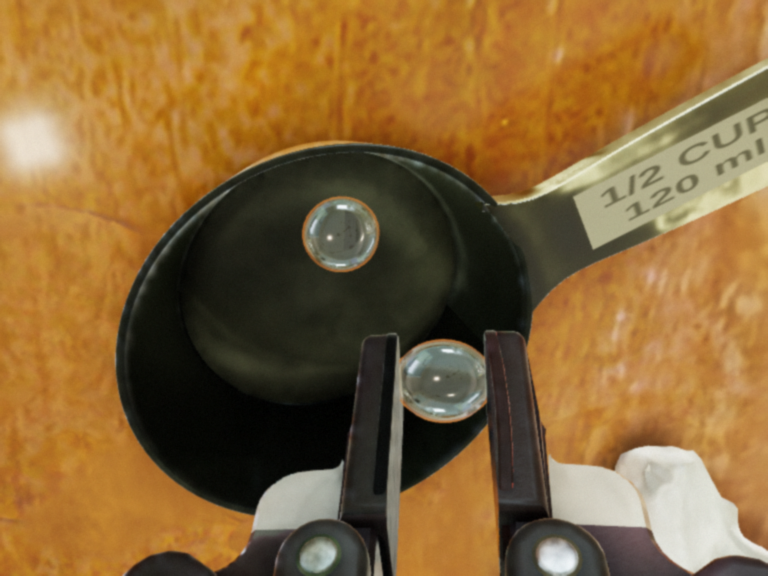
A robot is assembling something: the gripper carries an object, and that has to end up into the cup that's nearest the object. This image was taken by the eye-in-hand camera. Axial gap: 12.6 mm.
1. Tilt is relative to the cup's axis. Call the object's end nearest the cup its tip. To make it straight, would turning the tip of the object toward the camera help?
No
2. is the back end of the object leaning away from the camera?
yes
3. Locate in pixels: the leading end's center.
[443, 367]
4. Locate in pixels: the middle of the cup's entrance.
[330, 352]
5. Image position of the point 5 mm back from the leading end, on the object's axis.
[443, 387]
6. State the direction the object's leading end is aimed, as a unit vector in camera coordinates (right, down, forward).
[0.06, -0.63, 0.78]
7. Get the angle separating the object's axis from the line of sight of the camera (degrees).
45°
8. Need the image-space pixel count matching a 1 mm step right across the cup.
5.1
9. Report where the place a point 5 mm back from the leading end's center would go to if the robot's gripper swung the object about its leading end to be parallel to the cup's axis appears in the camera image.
[449, 381]
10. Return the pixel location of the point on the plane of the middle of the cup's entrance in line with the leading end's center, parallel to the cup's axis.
[429, 337]
